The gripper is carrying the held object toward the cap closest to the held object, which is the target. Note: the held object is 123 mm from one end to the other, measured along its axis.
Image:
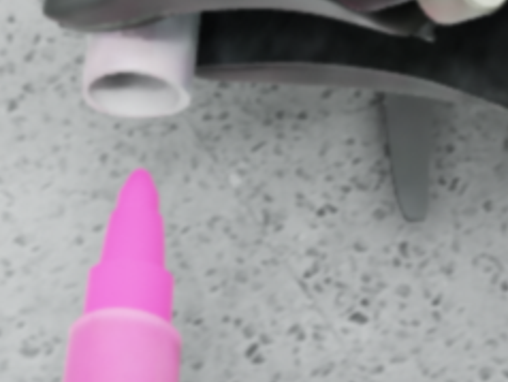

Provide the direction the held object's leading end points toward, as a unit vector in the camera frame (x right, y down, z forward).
[0.13, -0.90, 0.42]
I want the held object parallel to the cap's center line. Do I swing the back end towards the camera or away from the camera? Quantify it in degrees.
Away, 8.6 degrees
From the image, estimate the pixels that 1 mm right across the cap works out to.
7.4
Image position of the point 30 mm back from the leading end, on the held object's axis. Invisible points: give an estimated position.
(122, 366)
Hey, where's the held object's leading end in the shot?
(141, 170)
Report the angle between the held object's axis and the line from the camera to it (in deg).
58.3 degrees
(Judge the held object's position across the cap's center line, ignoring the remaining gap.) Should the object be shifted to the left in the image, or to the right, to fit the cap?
It should be shifted to the left.
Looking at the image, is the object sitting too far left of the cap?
No
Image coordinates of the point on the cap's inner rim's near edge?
(136, 72)
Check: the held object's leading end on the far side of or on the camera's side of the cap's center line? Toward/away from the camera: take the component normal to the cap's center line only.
Far side
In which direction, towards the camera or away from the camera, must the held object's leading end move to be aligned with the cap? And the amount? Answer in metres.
Towards, 0.008 m
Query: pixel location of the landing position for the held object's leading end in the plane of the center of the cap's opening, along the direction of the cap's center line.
(146, 121)
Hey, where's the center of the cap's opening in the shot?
(133, 94)
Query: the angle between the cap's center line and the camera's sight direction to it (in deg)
63.3 degrees
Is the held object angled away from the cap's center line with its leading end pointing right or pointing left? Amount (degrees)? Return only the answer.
Left, 1.0 degrees
